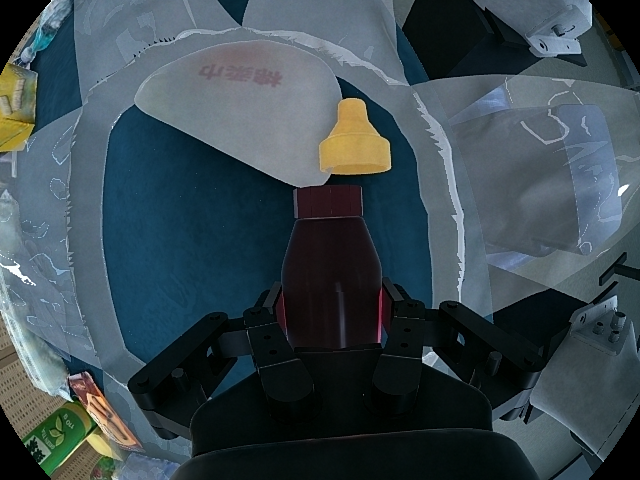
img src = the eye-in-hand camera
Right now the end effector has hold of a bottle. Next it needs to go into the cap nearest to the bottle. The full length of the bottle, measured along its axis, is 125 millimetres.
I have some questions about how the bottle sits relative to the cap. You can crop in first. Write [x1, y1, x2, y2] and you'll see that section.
[150, 80, 460, 390]
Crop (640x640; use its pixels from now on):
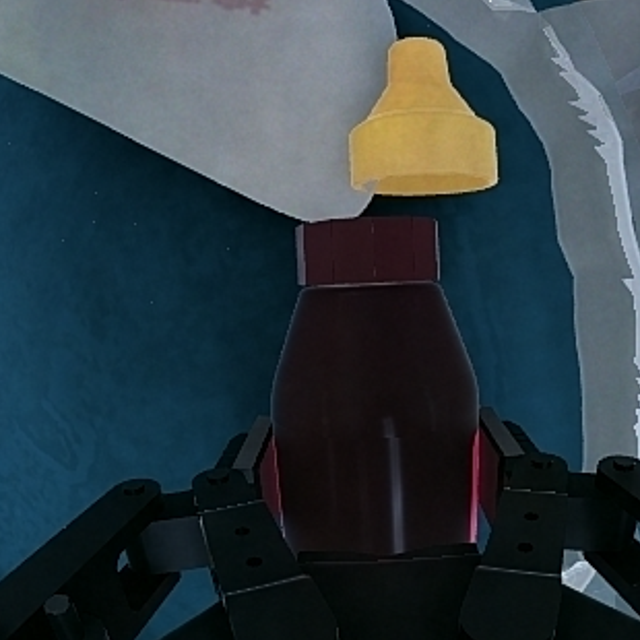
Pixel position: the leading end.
(366, 223)
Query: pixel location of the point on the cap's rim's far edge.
(421, 194)
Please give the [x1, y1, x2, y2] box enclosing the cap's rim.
[360, 174, 490, 194]
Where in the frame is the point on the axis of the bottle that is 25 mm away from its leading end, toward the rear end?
(371, 318)
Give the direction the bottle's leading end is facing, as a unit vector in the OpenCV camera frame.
[-0.05, -0.99, -0.11]
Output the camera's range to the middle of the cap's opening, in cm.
15.2 cm
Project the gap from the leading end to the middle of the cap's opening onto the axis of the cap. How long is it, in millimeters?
12.1 mm
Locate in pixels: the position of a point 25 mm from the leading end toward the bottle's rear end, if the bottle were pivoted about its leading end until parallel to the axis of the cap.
(370, 318)
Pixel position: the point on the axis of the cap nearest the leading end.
(426, 226)
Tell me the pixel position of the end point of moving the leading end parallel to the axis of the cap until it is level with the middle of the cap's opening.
(365, 178)
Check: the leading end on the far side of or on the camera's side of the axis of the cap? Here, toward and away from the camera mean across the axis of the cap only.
Camera's side
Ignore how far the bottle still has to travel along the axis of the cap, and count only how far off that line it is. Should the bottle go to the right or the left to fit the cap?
It should go to the right.
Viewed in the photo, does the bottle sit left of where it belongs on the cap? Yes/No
Yes
